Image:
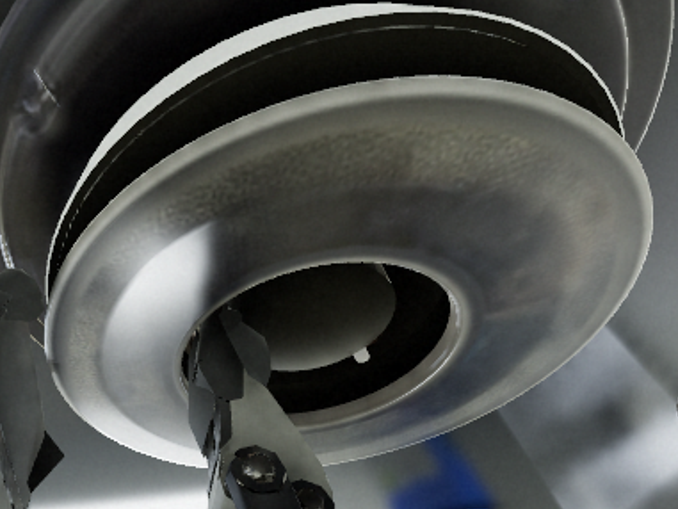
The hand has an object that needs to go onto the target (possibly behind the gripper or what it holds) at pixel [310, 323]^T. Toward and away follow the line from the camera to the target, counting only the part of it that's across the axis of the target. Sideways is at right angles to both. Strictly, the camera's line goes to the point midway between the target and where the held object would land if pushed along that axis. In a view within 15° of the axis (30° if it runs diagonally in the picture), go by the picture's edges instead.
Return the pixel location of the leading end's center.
(307, 347)

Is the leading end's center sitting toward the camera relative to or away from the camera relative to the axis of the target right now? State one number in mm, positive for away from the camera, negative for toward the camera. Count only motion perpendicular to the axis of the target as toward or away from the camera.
6.2

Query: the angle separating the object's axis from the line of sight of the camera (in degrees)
54

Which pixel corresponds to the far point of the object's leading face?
(349, 454)

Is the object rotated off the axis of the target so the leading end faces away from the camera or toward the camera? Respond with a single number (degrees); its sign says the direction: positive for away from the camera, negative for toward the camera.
-1

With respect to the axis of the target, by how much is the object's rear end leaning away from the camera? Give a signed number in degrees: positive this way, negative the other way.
1

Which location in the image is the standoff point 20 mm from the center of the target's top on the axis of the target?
(336, 387)

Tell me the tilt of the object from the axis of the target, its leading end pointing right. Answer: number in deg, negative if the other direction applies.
1

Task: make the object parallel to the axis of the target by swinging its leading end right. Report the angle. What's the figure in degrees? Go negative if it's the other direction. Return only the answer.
-1

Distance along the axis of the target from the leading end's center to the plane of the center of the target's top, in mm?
2.4 mm
